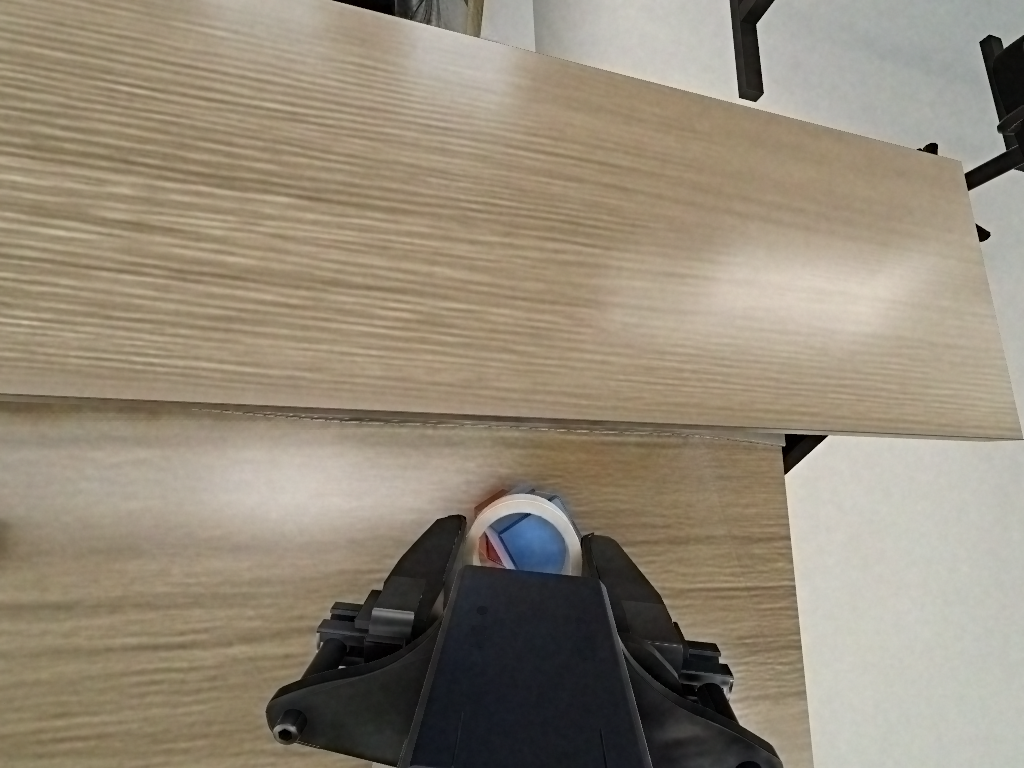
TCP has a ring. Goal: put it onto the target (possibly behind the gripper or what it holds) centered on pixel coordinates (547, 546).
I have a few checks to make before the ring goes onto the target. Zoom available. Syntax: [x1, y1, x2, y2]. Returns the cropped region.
[370, 390, 630, 650]
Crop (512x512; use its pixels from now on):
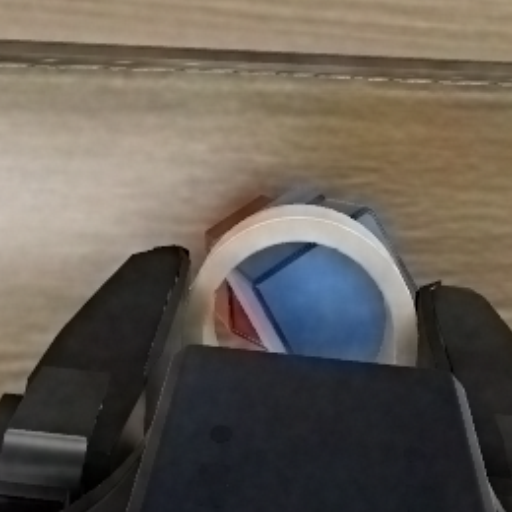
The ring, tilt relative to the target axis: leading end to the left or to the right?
right
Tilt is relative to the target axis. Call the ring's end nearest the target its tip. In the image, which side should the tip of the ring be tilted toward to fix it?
Left
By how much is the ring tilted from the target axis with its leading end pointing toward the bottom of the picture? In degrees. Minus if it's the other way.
-4.6
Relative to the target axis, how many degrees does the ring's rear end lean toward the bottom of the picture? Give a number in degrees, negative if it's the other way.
4.6
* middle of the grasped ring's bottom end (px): [299, 314]
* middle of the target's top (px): [348, 308]
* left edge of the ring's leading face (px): [191, 311]
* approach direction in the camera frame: [-0.22, 0.19, 0.96]
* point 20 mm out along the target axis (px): [383, 329]
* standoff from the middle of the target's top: 6 mm
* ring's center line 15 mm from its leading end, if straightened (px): [320, 332]
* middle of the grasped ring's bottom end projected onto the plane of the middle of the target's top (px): [291, 308]
